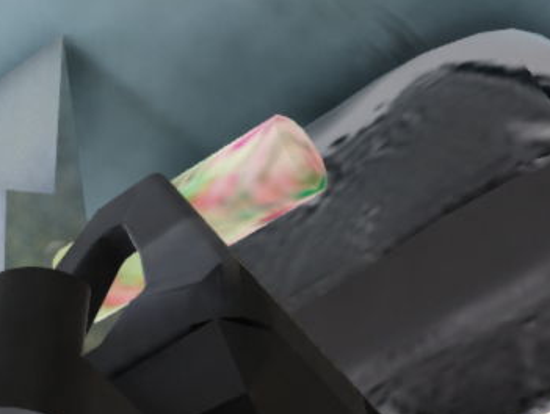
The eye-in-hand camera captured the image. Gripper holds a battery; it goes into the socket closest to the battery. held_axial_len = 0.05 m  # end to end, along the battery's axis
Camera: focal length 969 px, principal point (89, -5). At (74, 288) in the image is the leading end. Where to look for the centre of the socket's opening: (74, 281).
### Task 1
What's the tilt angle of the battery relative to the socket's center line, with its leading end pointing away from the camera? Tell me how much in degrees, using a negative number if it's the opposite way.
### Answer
0

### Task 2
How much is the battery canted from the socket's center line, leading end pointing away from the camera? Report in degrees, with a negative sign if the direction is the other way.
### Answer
0

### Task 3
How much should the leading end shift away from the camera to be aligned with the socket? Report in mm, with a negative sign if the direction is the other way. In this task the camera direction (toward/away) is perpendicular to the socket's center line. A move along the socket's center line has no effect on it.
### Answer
+2.8

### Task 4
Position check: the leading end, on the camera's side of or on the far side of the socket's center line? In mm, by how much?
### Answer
camera's side, 2.8 mm
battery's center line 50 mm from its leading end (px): (306, 148)
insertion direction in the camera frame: [-0.75, 0.55, 0.36]
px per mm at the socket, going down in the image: 5.7
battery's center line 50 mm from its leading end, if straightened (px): (306, 149)
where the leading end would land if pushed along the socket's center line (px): (69, 291)
